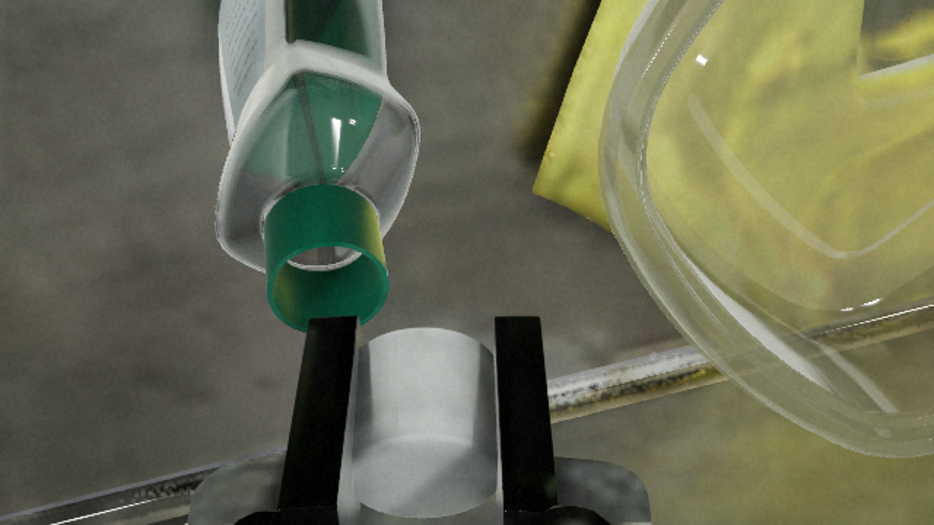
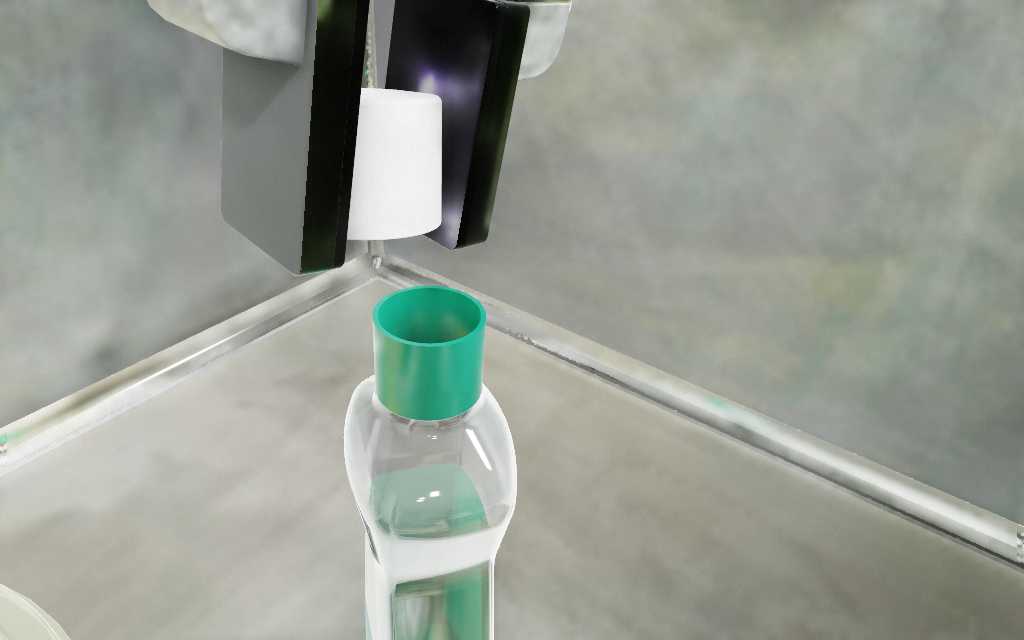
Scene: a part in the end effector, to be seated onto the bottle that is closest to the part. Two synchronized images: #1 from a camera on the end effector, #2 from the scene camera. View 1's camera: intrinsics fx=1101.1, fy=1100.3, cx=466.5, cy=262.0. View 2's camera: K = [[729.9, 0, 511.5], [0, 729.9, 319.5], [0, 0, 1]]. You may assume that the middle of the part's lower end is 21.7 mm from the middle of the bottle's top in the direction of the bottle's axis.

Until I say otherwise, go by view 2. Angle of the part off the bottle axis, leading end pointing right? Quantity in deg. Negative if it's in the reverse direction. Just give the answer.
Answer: -1
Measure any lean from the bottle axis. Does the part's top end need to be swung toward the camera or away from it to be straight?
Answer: The top end needs to be swung toward the camera.
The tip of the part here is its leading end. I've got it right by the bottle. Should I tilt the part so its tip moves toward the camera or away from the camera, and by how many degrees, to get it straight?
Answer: Tip away from the camera, 12°
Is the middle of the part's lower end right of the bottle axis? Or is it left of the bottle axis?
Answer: left
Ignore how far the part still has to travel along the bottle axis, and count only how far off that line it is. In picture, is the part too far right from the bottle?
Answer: No
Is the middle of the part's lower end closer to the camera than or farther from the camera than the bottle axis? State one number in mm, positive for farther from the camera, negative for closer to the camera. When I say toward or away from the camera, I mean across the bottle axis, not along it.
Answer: -7.6
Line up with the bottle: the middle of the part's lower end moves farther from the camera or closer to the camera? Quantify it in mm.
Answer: 7.6 mm farther
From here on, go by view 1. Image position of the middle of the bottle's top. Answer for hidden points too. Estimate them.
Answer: [328, 290]
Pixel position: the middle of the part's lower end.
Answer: [423, 372]
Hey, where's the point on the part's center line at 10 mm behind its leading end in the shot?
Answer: [423, 428]
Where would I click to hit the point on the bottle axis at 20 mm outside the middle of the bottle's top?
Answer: [338, 375]
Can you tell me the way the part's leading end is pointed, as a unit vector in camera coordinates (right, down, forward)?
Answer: [-0.03, -0.75, 0.66]
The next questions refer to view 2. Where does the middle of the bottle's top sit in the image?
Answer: [429, 314]
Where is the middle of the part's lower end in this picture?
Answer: [365, 221]
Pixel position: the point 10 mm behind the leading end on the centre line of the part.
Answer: [363, 154]
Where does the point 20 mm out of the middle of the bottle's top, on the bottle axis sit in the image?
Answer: [430, 210]
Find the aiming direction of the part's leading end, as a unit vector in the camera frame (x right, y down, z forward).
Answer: [-0.05, 0.93, 0.35]
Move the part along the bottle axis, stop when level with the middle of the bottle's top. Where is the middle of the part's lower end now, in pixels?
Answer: [370, 339]
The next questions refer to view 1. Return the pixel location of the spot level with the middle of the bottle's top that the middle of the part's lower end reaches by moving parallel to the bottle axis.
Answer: [405, 281]
